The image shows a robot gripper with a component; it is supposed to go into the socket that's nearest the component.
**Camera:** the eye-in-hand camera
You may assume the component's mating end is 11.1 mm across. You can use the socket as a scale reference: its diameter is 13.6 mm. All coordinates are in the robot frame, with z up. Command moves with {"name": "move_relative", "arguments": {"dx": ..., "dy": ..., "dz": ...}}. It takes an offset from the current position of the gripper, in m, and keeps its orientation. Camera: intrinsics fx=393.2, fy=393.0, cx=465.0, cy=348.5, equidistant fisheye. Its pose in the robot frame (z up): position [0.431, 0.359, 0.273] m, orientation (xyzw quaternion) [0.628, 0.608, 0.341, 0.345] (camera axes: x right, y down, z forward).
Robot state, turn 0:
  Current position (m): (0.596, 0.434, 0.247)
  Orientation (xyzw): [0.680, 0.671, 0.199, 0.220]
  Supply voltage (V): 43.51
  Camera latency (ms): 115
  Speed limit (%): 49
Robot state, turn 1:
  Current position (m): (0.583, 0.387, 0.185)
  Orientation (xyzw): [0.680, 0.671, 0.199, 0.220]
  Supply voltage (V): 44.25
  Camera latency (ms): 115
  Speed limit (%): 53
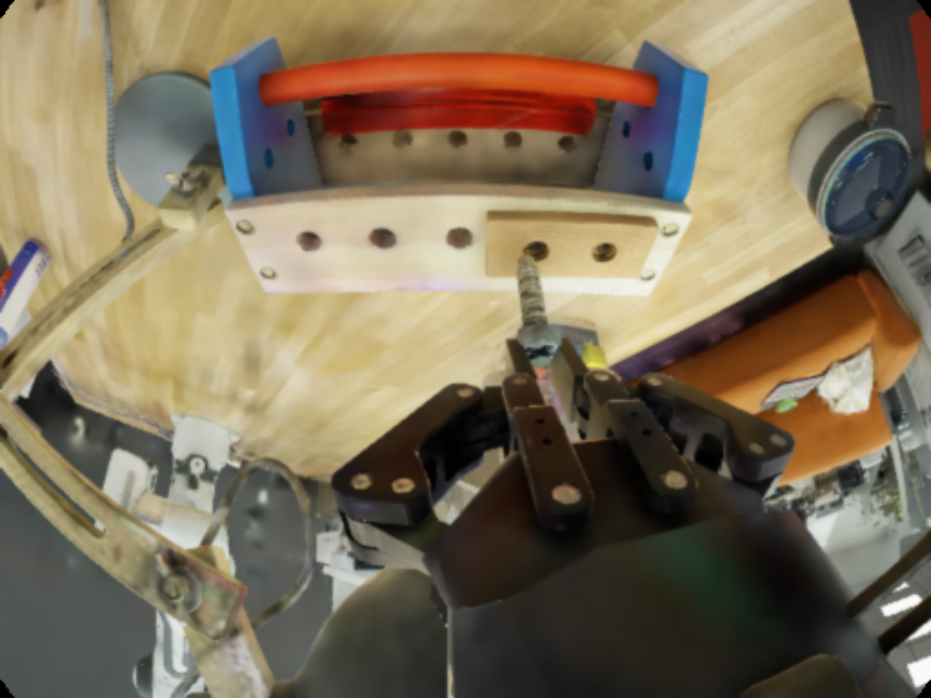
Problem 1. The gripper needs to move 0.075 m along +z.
{"name": "move_relative", "arguments": {"dx": 0.000, "dy": 0.000, "dz": 0.075}}
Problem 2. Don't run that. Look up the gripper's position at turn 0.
(0.596, 0.434, 0.247)
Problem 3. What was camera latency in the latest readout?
115 ms
